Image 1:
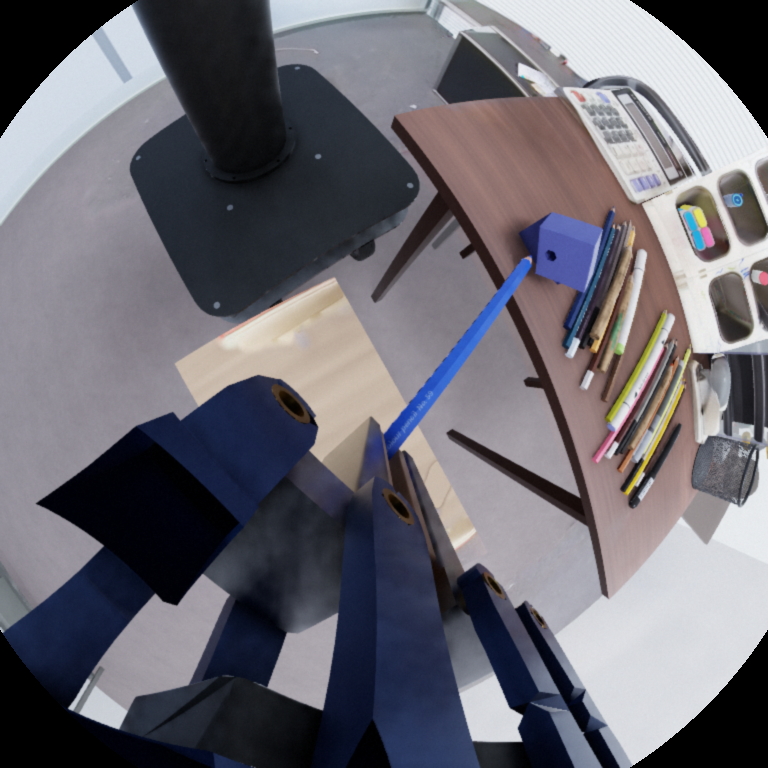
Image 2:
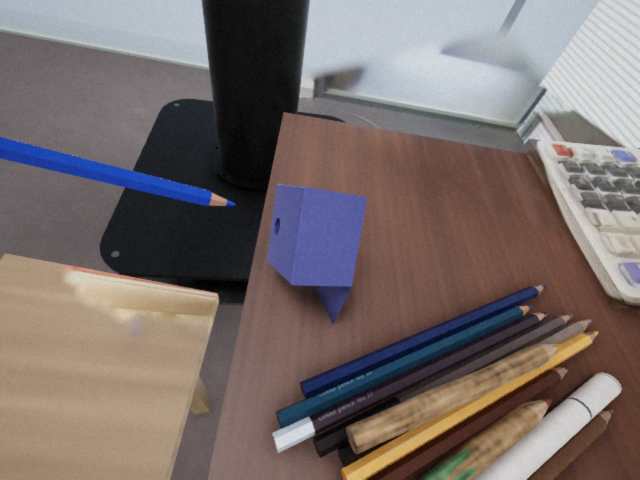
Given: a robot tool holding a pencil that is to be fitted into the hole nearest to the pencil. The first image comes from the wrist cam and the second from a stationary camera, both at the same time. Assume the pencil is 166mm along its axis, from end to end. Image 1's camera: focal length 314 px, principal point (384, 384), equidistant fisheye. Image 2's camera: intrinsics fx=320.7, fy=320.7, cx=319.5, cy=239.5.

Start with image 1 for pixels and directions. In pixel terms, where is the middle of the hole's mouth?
(550, 255)

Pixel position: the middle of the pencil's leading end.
(531, 256)

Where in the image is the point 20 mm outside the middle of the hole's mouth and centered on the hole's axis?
(540, 270)

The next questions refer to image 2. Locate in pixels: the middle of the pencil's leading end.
(234, 204)

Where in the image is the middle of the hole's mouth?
(277, 226)

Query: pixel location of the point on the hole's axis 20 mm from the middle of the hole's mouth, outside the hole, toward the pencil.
(231, 221)

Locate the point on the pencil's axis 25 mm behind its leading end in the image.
(174, 190)

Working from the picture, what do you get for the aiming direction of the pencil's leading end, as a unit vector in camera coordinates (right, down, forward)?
[0.84, 0.18, 0.52]

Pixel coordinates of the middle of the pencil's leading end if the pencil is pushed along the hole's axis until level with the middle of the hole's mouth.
(274, 209)

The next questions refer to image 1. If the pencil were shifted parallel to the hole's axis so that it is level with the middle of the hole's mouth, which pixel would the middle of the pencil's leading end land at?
(541, 243)

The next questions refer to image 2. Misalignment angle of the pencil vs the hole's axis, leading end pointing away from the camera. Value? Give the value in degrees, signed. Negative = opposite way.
6

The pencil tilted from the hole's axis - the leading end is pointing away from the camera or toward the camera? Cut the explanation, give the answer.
Away

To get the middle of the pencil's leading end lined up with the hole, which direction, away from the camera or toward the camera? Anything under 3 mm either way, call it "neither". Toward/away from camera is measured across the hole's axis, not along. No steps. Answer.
Toward

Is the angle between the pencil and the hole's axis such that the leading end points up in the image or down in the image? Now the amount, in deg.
Down, 6°

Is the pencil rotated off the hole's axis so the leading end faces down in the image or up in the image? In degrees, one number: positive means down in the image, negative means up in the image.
6

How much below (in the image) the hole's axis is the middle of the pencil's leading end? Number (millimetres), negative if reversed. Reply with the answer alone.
-7

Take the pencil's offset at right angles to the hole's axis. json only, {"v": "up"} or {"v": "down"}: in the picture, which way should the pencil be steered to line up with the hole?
{"v": "down"}

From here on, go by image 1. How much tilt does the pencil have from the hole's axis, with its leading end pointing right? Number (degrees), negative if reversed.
-2
